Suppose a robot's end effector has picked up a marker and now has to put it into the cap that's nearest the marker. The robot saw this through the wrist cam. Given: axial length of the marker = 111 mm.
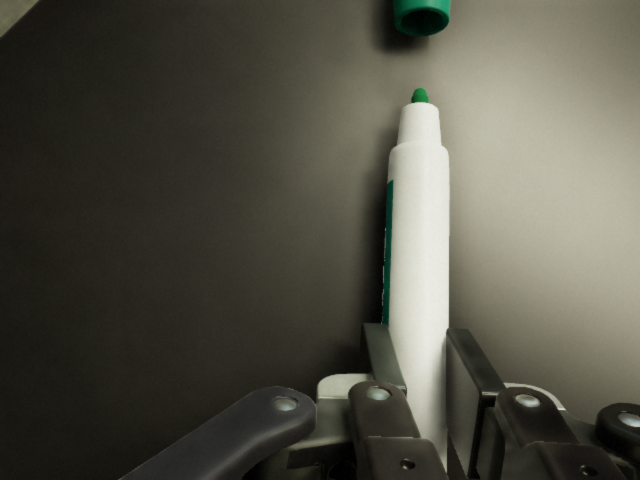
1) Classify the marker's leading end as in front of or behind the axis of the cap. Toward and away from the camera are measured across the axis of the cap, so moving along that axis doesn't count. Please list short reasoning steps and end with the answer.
Leading end at [420, 89], cap at [421, 22]
Gap along the axis ≈ 22.0 mm
Pushed straight in, it lands at [422, 25]
Its miss has a component of 2.8 px away from the viewer
Scale that way ≈ 1.85 px/mm
Offset = 2.8 / 1.85 = 1.5 mm
Final answer: Behind

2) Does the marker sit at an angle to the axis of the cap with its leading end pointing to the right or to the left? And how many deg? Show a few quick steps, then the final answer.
Leading end at [420, 89]
50 mm back along its center line: [416, 248]
If it were straight, that would be at [415, 250]
The difference has a component of 1.1 px to the right
At about 3.57 px/mm, that's 1.1 / 3.57 = 0.3 mm
Its back end leans asin(0.3 / 50) = 0° that way
Final answer: 0°

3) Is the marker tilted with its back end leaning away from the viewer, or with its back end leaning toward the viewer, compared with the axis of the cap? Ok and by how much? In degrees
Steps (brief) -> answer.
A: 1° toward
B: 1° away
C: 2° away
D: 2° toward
If it were straight, the marker would be seen about 62° from end-on
It's seen about 60° from end-on
Its back end leans 62 - 60 = 2° toward the viewer, so its leading end points away from the viewer
Final answer: D
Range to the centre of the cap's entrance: 20.7 cm
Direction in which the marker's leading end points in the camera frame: [0.06, -0.96, 0.27]
